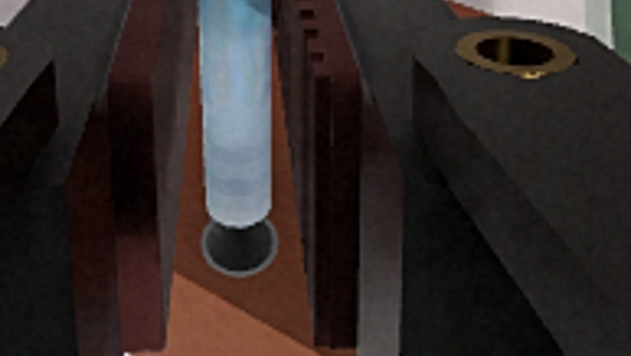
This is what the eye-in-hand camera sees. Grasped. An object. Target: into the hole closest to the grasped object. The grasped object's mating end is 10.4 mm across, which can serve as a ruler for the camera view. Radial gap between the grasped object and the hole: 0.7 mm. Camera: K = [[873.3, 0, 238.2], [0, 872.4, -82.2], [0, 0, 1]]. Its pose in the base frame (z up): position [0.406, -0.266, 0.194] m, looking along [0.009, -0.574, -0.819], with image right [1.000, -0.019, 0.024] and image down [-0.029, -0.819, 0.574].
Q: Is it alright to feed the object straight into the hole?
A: No. Tilt the object's tail end 11° to the near side, pivoting on its leading end. Move the object 3 mm to the far side. Then guide it straight in.
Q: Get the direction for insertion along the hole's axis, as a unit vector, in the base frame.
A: [0.00, -1.00, 0.00]
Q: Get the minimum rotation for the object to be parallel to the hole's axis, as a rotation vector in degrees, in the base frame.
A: [11, 0, 0]
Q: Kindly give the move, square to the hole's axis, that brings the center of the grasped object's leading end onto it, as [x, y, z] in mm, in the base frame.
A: [0.0, 0.0, -2.6]
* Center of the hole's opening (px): (239, 241)
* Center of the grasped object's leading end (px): (238, 203)
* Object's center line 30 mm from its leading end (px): (235, 48)
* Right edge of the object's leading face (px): (270, 202)
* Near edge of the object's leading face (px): (239, 227)
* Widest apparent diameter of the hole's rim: 67 px
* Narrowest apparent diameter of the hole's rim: 58 px
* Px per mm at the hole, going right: 5.7
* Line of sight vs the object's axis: 48°
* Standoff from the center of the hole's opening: 14 mm
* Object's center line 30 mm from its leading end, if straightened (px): (234, 73)
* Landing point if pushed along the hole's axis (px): (240, 254)
